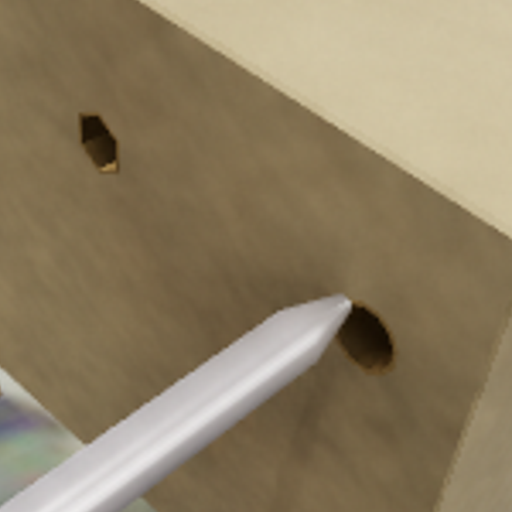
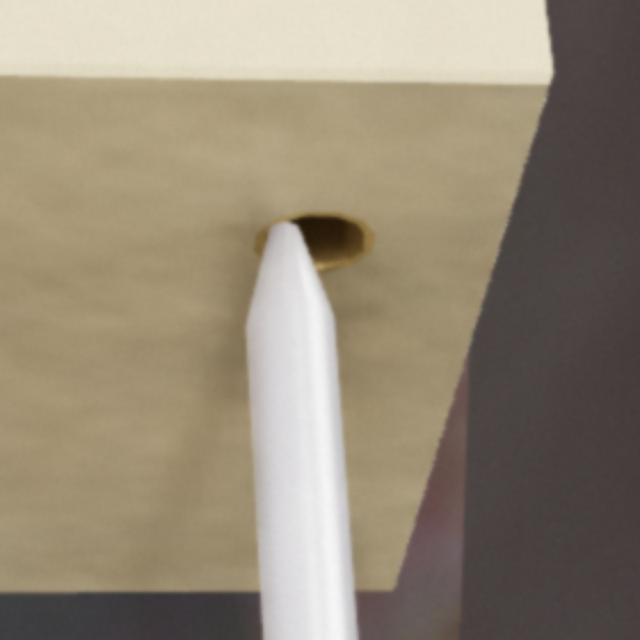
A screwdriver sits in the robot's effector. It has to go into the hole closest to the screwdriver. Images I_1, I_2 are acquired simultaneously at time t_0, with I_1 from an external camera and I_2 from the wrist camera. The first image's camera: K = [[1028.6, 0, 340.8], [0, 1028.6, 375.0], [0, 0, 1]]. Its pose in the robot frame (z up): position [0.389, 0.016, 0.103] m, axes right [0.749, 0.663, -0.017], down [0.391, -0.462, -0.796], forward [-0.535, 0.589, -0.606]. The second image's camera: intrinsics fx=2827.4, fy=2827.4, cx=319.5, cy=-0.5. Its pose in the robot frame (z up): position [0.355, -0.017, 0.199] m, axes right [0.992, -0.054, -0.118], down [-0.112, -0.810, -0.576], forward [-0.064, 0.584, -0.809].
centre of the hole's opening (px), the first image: (364, 338)
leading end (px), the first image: (343, 303)
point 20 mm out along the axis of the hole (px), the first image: (187, 457)
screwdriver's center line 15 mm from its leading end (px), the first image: (212, 398)
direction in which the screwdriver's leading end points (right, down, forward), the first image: [0.66, -0.52, 0.55]
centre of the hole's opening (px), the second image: (314, 242)
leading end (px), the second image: (283, 229)
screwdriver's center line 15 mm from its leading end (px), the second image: (298, 465)
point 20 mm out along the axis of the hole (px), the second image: (333, 548)
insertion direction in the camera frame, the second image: [-0.05, -0.81, 0.58]
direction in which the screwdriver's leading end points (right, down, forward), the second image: [-0.06, -0.85, 0.53]
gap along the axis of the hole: 1 mm
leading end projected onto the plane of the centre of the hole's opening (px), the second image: (283, 216)
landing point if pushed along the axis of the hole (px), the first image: (350, 298)
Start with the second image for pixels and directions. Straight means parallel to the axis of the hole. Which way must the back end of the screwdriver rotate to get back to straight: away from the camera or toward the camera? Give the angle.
Toward the camera, 4°
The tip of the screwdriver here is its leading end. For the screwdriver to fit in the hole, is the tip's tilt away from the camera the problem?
No
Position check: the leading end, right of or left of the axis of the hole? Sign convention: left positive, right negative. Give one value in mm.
2
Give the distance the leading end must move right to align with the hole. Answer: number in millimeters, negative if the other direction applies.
2
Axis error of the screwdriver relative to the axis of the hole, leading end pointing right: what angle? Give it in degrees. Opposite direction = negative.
0
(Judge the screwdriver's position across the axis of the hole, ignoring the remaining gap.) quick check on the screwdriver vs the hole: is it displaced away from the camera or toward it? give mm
toward the camera, 3 mm
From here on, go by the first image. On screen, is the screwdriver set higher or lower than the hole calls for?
higher
